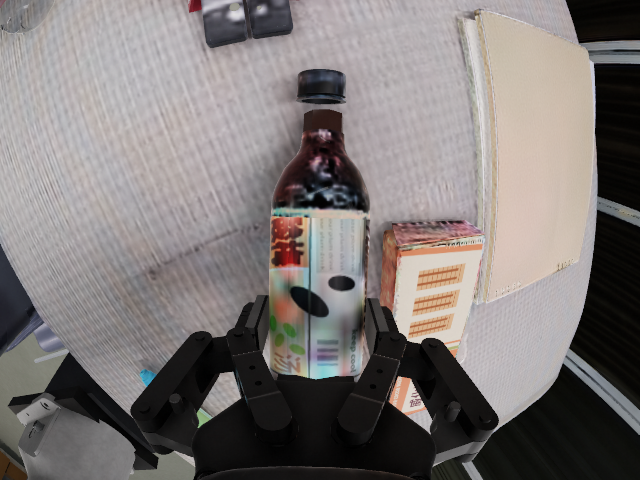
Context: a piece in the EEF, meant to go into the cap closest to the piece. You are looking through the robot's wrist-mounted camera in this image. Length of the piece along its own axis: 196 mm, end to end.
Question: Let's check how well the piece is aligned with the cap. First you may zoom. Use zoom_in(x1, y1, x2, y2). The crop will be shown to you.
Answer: zoom_in(220, 80, 420, 280)
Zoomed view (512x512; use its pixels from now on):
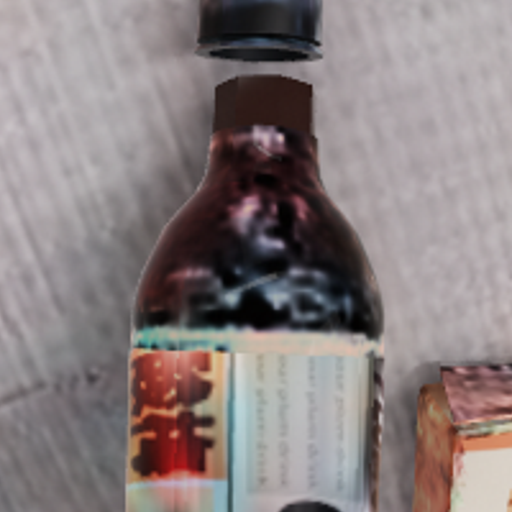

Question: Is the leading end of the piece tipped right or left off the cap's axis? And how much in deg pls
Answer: 0.2° right

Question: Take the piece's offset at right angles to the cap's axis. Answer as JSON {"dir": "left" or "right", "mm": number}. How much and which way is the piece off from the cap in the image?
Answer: {"dir": "right", "mm": 2.1}

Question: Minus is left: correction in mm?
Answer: -2.1 mm

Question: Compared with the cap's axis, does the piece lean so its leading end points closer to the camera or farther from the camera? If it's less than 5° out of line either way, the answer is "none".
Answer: Farther

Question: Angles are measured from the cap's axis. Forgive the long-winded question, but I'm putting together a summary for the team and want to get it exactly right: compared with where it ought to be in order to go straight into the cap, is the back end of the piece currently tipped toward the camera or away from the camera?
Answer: Toward

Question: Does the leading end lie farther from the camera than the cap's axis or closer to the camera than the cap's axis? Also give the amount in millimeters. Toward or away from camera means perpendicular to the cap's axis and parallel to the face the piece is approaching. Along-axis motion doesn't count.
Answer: Hard to tell from this view: probably between 10.0 mm closer and 9.0 mm farther. I'd look again from closer, or from another side.

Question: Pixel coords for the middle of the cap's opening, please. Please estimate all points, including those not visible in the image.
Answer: (258, 54)

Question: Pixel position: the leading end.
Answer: (266, 91)

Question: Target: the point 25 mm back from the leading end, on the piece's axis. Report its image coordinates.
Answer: (263, 188)

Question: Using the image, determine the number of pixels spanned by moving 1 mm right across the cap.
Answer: 4.2

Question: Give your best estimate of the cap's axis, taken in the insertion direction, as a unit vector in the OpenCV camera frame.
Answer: [0.03, -0.94, -0.33]

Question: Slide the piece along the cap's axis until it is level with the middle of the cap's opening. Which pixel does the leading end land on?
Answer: (267, 56)

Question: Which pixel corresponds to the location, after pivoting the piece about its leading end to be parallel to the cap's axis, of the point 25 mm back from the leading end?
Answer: (263, 190)

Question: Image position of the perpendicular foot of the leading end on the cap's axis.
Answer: (257, 89)
